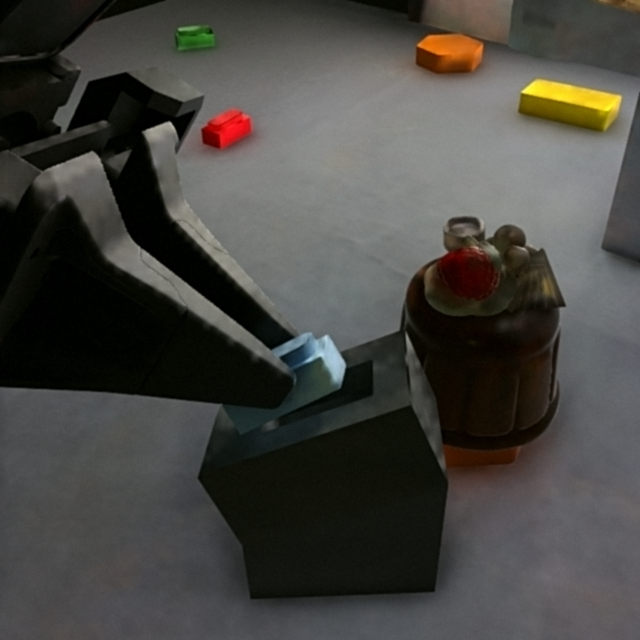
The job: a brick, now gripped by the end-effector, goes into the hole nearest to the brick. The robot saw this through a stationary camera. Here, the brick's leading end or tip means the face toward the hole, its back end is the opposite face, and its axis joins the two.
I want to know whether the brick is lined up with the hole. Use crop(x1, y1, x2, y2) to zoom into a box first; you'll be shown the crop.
crop(150, 220, 420, 490)
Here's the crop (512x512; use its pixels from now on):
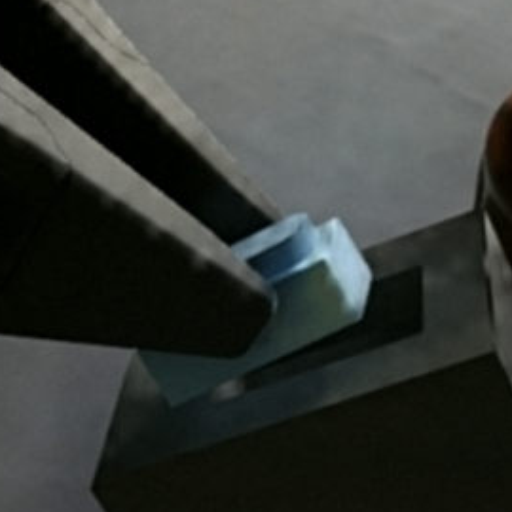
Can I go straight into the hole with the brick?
Not yet. Swing the brick's back end 3 deg to the right and 11 deg toward the viewer, pivoting on its leading end. Shift the brick 6 mm to the right and 4 mm away from the viewer. Then push it straight in.
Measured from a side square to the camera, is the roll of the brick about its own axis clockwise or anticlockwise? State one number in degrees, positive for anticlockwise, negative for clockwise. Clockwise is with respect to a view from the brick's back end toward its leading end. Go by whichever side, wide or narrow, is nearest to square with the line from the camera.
-22
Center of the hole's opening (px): (317, 333)
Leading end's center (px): (273, 339)
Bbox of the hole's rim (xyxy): [209, 264, 423, 404]
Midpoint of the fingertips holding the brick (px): (270, 298)
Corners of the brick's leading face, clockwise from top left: (194, 357), (372, 272), (362, 319), (170, 409)
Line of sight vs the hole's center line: 60 deg
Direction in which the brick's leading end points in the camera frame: [0.50, 0.83, 0.24]
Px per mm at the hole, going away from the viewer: 3.3
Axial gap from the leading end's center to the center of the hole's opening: 5 mm
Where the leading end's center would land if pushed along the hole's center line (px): (287, 365)
